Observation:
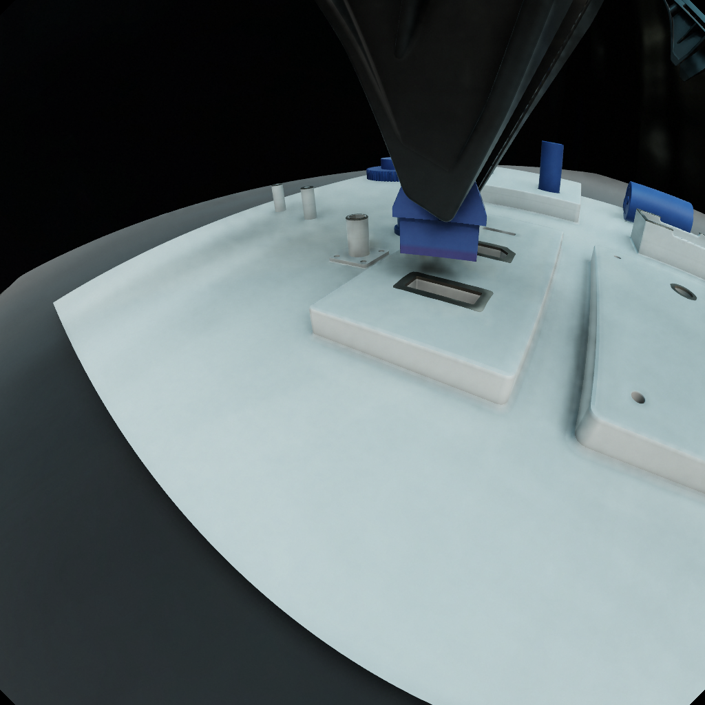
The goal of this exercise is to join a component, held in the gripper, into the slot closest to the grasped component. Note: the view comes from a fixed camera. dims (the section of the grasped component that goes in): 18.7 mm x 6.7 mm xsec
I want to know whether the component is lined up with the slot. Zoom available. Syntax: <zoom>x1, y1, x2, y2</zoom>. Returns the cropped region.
<zoom>360, 180, 520, 340</zoom>
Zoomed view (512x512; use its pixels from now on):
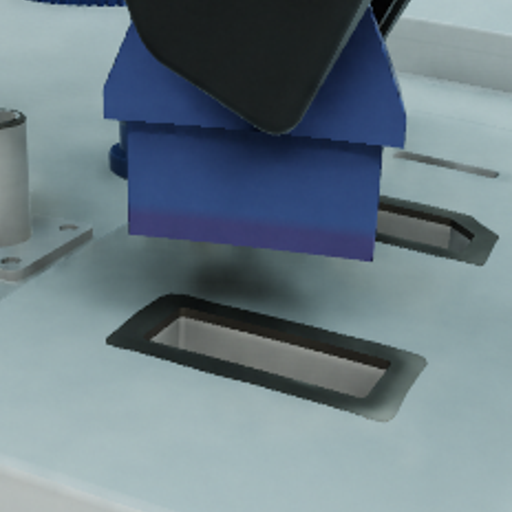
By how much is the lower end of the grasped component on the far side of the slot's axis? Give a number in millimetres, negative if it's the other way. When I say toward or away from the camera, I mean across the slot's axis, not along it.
1.1
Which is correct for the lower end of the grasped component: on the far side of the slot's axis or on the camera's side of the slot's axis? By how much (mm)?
1.1 mm to the far side
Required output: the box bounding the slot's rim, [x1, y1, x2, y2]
[138, 306, 393, 400]
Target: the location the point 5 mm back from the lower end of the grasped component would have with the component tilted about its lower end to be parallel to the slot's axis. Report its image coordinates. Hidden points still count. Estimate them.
[255, 171]
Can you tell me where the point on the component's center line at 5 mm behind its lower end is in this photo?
[256, 172]
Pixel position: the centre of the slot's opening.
[266, 348]
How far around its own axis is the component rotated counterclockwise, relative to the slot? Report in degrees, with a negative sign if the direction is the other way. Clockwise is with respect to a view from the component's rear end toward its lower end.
19
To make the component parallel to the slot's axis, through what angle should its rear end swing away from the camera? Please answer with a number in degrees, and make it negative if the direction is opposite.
1
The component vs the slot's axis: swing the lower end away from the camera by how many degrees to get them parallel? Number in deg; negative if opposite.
-1
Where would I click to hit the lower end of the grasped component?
[253, 232]
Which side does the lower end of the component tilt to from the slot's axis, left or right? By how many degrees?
1° left
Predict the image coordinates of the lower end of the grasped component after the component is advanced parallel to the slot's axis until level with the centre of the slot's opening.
[247, 341]
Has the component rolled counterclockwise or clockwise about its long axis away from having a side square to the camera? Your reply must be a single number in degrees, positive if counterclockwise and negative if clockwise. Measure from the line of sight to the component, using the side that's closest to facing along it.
-3
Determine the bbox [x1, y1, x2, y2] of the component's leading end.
[127, 207, 373, 262]
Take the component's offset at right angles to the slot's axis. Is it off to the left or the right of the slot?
left
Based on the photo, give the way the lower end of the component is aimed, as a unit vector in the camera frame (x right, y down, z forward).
[0.06, 0.78, 0.62]
